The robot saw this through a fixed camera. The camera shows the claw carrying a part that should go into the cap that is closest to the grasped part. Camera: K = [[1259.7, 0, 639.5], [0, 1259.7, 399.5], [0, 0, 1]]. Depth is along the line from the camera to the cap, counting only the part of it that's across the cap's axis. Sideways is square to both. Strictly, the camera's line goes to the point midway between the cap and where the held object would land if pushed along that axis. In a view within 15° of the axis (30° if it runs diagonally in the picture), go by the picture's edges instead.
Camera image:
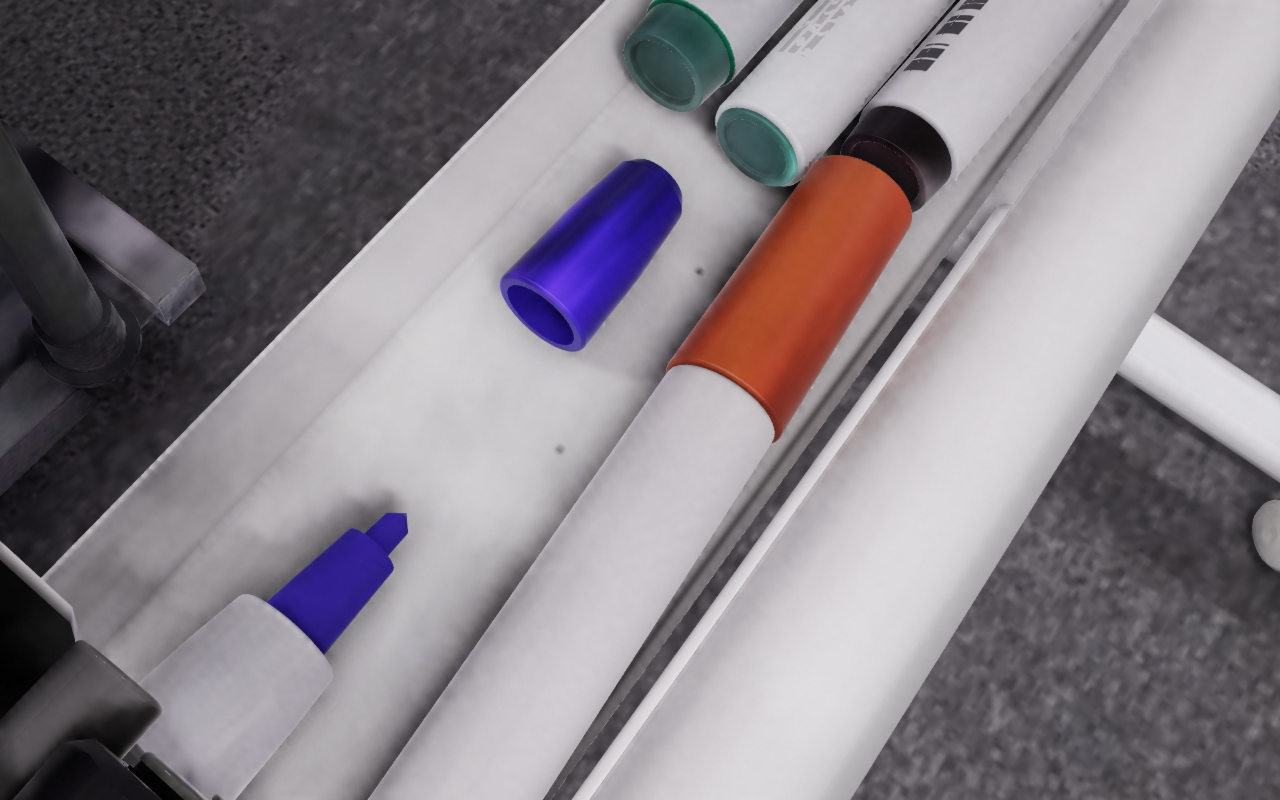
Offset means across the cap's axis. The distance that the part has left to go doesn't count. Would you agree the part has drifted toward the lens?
No
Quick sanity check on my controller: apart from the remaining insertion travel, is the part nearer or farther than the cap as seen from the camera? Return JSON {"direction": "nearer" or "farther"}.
{"direction": "farther"}
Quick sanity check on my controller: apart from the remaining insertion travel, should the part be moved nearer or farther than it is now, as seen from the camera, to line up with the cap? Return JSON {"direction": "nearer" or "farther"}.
{"direction": "nearer"}
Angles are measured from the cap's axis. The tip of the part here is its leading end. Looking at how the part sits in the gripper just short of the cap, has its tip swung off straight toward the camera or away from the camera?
Its tip has swung 8° away from the camera.
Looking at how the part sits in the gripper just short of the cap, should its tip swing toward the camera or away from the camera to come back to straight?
Its tip should swing 8° toward the camera.
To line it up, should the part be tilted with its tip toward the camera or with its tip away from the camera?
Tilt it 8° with its tip toward the camera.
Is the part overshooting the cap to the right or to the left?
right
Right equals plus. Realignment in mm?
-3.9 mm
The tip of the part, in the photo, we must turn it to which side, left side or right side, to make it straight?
left
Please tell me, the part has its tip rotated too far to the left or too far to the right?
Too far to the right.
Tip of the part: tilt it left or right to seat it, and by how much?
Left by 3°
